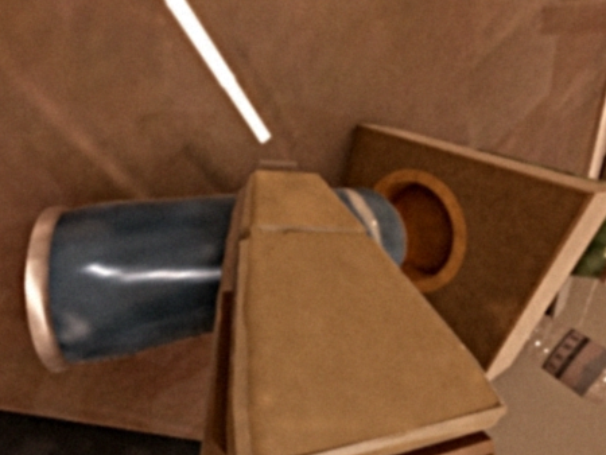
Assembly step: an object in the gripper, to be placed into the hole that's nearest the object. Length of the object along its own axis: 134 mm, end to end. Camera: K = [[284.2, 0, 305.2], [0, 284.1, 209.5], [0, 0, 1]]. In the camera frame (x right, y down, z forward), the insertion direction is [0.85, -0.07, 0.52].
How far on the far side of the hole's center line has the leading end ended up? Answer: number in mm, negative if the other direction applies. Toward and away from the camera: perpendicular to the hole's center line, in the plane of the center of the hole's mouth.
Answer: 7
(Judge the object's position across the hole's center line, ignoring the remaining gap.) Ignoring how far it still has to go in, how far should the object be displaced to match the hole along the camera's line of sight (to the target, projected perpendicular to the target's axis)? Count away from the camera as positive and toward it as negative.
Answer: -7 mm
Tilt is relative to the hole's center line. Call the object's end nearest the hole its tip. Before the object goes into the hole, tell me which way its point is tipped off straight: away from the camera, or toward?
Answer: Toward
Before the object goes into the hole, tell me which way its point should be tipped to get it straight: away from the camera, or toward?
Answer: Away
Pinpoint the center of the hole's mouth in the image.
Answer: [405, 230]
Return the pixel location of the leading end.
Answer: [377, 235]
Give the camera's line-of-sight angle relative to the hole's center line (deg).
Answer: 40°
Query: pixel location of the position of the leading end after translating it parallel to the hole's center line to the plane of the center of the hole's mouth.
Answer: [395, 232]
